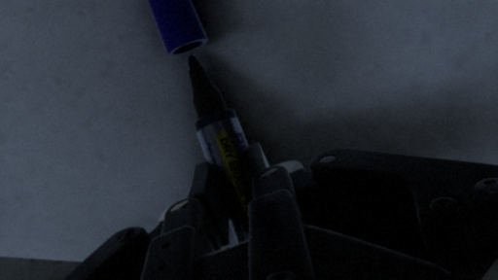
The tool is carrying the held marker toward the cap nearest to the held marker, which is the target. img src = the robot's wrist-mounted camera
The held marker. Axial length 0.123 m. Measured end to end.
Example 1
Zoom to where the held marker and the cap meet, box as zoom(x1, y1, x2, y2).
zoom(140, 20, 240, 120)
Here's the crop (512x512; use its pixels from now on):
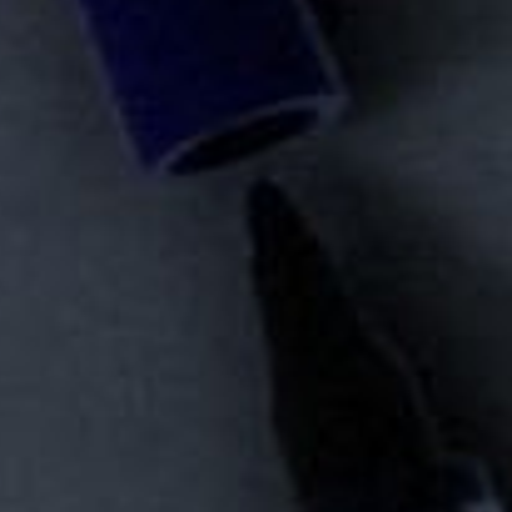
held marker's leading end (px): (258, 181)
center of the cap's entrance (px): (244, 140)
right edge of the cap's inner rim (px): (320, 110)
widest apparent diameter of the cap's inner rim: 162 px
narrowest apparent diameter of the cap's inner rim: 34 px
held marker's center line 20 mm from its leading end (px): (337, 391)
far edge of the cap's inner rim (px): (250, 156)
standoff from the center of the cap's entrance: 2.6 mm
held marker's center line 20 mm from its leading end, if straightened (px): (346, 399)
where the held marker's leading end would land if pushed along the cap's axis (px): (246, 152)
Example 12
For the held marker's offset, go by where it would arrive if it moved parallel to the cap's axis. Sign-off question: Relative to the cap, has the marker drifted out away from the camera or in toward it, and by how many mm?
Out away from the camera, 4.7 mm
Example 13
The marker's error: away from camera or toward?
Away from the camera.
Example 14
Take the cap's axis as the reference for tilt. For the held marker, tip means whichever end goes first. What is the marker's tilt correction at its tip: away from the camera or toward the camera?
The tip needs 13° toward the camera.
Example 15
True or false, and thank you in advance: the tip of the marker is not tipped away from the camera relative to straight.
False
